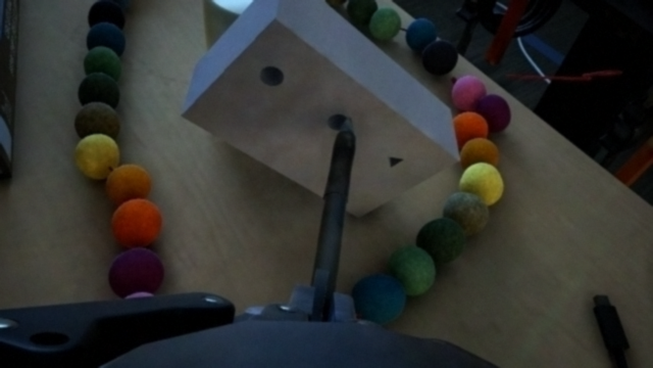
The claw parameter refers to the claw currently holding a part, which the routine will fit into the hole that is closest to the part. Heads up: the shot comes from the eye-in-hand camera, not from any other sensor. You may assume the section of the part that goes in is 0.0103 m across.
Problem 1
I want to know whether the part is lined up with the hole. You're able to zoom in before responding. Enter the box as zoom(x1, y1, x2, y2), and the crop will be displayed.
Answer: zoom(280, 60, 410, 190)
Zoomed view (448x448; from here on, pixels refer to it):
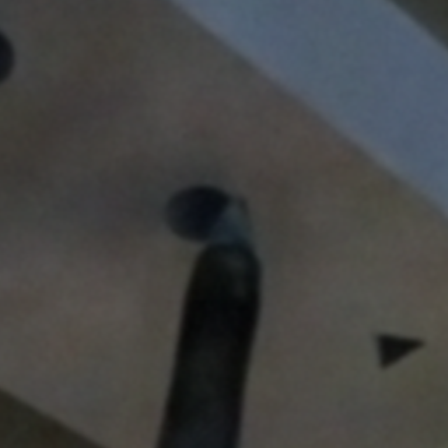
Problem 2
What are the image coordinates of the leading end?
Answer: [238, 200]
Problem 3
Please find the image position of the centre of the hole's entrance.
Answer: [201, 214]
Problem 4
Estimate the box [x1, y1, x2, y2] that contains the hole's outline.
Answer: [163, 186, 239, 241]
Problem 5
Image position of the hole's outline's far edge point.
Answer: [201, 242]
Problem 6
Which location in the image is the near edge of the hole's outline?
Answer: [201, 186]
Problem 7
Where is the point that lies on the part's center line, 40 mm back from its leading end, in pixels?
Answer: [205, 421]
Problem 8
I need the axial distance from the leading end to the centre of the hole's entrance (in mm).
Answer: 6 mm
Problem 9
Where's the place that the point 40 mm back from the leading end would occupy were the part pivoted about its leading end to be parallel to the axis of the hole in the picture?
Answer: [240, 426]
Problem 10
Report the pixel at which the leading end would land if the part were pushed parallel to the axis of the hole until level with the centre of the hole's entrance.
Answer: [238, 171]
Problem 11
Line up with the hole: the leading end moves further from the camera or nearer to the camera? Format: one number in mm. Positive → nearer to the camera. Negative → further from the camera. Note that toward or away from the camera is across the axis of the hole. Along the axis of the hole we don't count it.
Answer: -9
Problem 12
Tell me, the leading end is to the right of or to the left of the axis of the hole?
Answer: Right
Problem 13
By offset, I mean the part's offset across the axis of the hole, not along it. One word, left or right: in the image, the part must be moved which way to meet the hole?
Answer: left
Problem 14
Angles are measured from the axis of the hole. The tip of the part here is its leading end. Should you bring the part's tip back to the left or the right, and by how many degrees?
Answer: The left, 6°
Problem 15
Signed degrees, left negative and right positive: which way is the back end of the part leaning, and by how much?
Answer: -6°
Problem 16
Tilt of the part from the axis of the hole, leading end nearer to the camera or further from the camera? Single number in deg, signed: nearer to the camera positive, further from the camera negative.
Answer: -1
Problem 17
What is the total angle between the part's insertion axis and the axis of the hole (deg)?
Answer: 6°
